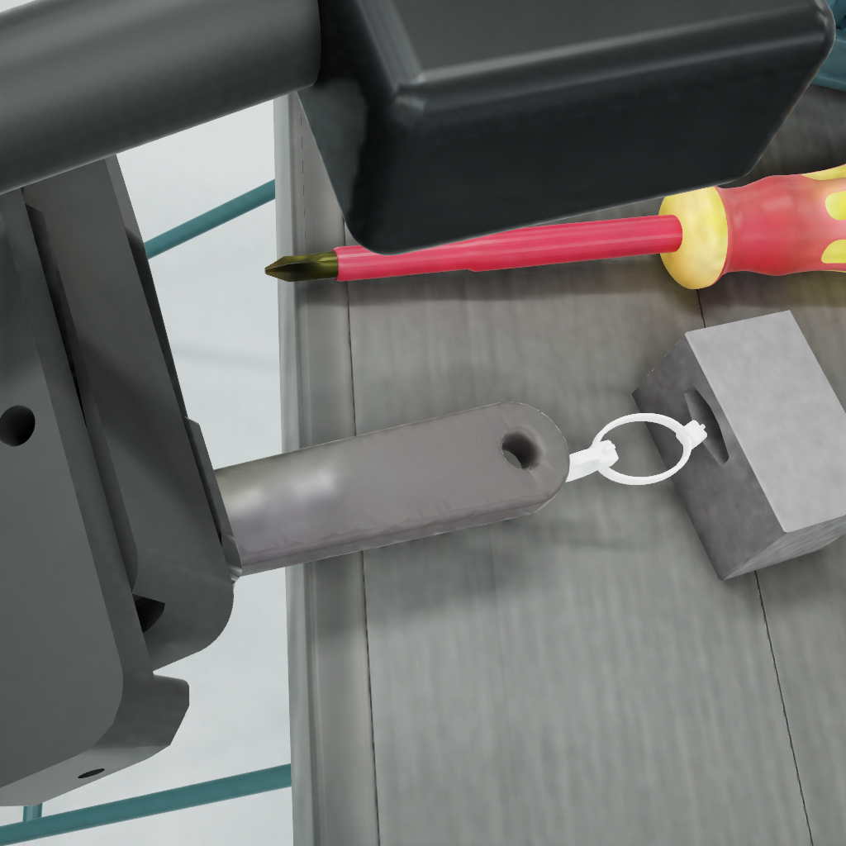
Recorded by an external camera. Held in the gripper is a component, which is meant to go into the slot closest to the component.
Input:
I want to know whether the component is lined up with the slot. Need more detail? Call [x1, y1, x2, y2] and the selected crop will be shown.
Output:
[530, 310, 810, 590]
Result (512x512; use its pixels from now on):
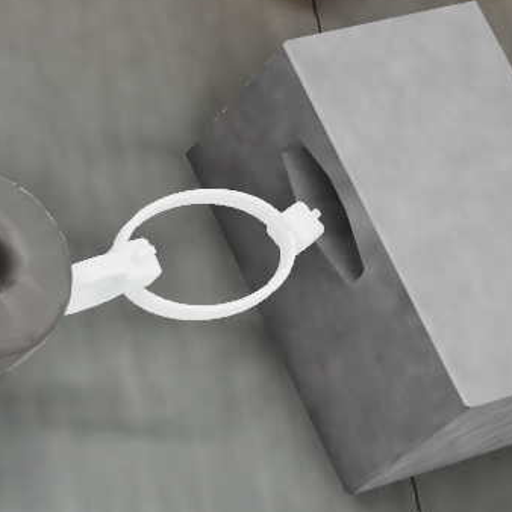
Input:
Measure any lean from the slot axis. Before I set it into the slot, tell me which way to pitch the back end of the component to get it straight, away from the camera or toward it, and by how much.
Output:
Away from the camera by 2°
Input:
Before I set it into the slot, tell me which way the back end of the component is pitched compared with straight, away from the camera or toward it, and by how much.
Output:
Toward the camera by 2°
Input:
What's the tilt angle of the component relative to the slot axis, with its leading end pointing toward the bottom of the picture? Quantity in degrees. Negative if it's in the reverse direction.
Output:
0
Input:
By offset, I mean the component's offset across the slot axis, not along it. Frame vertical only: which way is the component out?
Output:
Toward the bottom
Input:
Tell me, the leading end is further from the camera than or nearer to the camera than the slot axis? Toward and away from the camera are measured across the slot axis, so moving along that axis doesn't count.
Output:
further
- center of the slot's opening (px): (322, 210)
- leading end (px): (319, 224)
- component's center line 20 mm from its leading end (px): (179, 258)
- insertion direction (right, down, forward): [0.89, -0.20, 0.41]
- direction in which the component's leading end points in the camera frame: [0.88, -0.19, 0.44]
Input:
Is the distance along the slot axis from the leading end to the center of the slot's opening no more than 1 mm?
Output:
yes
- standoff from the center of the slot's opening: 0 mm
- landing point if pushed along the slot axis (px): (320, 224)
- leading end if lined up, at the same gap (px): (321, 210)
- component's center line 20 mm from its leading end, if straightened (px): (175, 261)
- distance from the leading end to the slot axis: 2 mm
